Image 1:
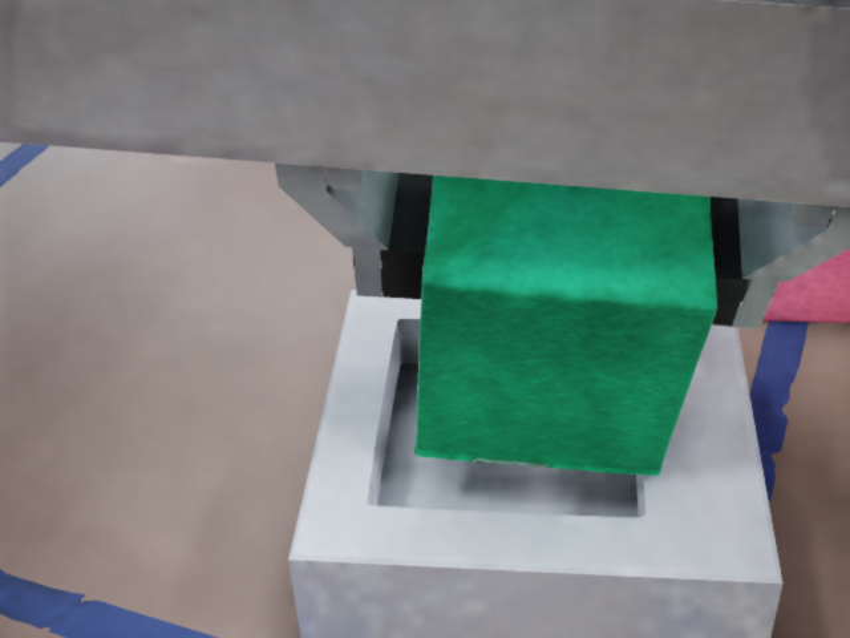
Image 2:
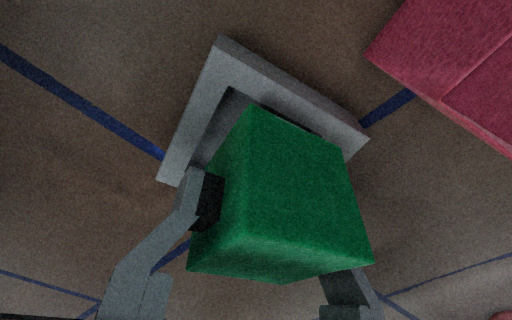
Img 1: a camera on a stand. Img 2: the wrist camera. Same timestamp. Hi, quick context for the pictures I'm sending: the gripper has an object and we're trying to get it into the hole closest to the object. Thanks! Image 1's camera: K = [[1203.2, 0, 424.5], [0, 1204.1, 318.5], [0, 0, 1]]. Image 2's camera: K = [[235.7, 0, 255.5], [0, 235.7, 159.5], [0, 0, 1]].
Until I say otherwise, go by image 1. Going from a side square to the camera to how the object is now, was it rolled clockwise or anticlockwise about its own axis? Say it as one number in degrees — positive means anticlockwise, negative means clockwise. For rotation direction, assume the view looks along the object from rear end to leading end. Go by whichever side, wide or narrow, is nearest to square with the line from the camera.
4

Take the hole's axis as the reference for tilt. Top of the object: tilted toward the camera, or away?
Toward

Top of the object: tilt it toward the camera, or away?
Away

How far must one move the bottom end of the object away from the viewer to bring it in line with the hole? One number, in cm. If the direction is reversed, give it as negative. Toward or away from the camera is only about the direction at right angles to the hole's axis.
-0.67

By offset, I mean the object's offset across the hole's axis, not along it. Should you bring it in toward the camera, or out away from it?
In toward the camera

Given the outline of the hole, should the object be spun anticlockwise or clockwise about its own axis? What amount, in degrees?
0 degrees

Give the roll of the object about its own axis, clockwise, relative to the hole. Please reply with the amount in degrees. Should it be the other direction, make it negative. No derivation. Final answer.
0

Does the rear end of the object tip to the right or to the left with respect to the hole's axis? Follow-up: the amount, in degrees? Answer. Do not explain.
3 degrees right

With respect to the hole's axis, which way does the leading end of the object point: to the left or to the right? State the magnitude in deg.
3 degrees left
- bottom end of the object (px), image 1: (540, 356)
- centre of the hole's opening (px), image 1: (510, 408)
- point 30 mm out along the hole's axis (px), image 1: (511, 288)
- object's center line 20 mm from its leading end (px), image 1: (548, 293)
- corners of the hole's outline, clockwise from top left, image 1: (397, 317), (634, 324), (648, 518), (363, 506)
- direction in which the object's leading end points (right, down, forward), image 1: [0.00, 0.62, 0.78]
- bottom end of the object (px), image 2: (266, 160)
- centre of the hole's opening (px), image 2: (249, 155)
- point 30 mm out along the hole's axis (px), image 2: (249, 198)
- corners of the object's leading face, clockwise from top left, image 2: (250, 101), (341, 148), (276, 196), (202, 170)
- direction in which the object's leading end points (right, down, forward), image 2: [0.05, -0.77, 0.63]
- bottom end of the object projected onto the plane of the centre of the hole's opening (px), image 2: (265, 150)
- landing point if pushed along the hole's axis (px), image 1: (539, 386)

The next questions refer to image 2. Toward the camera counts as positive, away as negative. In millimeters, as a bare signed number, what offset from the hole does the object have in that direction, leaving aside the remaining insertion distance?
2.6

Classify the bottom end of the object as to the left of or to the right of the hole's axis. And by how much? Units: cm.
0.85 cm right

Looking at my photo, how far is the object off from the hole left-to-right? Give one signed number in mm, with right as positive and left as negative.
+8.5 mm
